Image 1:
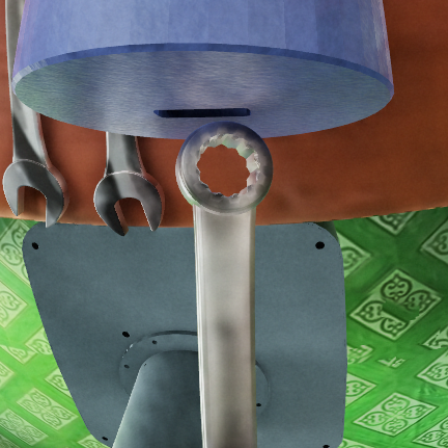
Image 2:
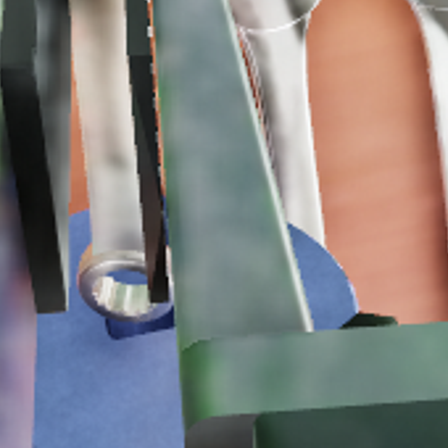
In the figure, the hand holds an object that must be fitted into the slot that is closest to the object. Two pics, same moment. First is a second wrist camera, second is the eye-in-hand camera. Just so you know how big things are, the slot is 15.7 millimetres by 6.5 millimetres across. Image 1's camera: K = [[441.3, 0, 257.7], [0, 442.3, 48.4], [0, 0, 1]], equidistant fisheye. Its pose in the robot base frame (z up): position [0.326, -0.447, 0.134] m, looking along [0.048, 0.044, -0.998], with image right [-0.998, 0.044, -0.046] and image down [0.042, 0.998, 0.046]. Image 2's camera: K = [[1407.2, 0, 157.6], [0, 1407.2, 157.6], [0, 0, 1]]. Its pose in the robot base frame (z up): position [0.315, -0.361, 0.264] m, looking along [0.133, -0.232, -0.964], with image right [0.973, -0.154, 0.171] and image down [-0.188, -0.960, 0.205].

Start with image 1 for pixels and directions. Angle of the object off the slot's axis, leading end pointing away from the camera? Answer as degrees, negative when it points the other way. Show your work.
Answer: If it were straight, the object would be seen about 80° from end-on
It's seen about 72° from end-on
Its tail end leans 80 - 72 = 8° toward the camera, so its leading end points away from the camera
Final answer: 8

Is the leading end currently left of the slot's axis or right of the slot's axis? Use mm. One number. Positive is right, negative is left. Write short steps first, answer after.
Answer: Leading end at (224, 123), slot at (202, 113)
Gap along the axis ≈ 1.7 mm
Pushed straight in, it lands at (224, 113)
Its miss has a component of 21.6 px right
Scale that way ≈ 6.18 px/mm
Offset = 21.6 / 6.18 = 3.5 mm
Final answer: 3.5

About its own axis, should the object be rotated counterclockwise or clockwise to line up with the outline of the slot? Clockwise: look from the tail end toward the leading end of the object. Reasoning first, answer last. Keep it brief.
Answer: Across its leading end, its midline runs from (196, 121) to (251, 125)
Matched to the slot, that would run from (196, 124) to (252, 122)
So it's rolled about 19° clockwise
Final answer: counterclockwise
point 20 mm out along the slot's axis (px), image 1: (202, 238)
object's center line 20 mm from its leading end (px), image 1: (225, 249)
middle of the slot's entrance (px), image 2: (156, 316)
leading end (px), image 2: (132, 311)
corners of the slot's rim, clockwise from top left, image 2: (101, 312), (202, 292), (212, 319), (109, 341)
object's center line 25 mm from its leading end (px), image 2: (119, 193)
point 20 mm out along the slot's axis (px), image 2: (146, 212)
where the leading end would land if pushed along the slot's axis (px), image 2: (133, 320)
